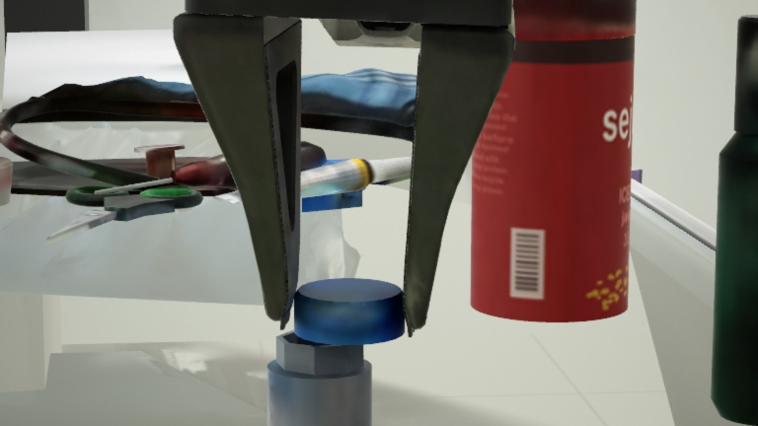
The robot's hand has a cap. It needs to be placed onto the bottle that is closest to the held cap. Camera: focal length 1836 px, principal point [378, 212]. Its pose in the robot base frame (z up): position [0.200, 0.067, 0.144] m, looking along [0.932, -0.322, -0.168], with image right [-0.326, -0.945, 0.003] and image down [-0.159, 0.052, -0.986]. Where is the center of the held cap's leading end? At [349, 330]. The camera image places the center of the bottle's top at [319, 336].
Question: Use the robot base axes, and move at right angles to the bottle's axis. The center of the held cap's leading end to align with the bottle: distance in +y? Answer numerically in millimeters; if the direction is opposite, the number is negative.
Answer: 4.7
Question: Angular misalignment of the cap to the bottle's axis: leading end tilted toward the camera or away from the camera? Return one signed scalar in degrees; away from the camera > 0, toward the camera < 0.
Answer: 1
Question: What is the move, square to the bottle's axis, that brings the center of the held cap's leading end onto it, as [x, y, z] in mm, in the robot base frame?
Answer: [8.5, 4.7, 0.0]
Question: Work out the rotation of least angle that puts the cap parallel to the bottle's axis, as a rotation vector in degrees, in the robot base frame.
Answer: [0, 1, 0]
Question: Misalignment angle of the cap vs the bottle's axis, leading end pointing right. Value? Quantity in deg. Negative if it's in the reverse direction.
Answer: 0
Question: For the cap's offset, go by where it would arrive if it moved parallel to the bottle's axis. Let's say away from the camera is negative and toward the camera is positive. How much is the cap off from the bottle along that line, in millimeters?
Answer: +6.7 mm
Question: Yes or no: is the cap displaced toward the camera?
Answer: Yes
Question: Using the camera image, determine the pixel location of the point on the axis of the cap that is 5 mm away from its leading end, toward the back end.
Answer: [349, 309]
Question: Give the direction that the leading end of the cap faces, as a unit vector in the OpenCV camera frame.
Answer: [-0.01, 0.98, 0.19]
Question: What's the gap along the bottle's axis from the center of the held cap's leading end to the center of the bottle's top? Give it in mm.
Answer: 3.1 mm
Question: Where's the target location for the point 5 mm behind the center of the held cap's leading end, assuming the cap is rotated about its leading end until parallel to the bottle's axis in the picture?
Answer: [349, 309]
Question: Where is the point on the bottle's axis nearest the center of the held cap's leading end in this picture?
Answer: [319, 324]
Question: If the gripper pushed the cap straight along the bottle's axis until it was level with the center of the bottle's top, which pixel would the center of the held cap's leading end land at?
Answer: [349, 343]
